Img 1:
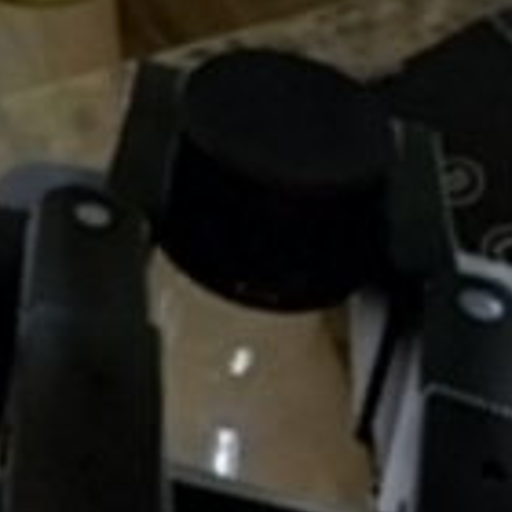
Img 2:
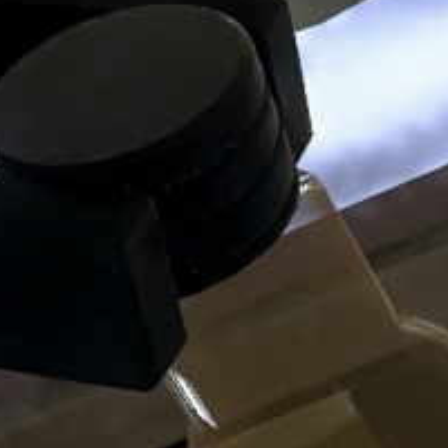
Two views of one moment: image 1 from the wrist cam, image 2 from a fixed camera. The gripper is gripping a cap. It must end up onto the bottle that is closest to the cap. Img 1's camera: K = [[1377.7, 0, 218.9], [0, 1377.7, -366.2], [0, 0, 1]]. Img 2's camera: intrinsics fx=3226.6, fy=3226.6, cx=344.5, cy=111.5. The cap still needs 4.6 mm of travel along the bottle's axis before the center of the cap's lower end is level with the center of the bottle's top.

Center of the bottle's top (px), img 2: [218, 242]
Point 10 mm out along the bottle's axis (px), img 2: [174, 168]
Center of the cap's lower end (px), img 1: [259, 230]
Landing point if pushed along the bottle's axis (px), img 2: [186, 255]
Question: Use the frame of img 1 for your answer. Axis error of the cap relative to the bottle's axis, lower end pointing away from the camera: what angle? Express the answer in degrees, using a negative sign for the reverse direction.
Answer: -12
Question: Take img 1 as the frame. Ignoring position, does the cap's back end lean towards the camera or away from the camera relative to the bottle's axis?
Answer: Away
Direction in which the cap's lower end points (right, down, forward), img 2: [0.27, 0.80, 0.54]
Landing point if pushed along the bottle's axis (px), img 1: [253, 254]
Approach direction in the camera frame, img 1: [-0.18, 0.88, 0.44]
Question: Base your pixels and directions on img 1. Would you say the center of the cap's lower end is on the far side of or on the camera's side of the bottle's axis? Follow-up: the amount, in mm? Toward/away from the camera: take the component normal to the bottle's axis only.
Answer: Camera's side, 3.5 mm
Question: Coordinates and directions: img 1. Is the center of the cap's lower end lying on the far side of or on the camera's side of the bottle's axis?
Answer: Camera's side
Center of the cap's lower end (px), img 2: [166, 221]
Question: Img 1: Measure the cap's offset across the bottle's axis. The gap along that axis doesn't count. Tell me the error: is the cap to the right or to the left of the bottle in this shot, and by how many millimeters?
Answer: To the right, 1.7 millimeters
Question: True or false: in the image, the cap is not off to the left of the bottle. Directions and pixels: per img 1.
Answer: True
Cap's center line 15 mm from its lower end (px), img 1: [284, 131]
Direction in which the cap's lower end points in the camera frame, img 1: [-0.20, 0.95, 0.25]
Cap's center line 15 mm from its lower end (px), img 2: [121, 106]
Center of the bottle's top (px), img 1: [246, 229]
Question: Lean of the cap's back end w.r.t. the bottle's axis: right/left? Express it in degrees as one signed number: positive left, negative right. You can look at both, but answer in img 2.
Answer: -8
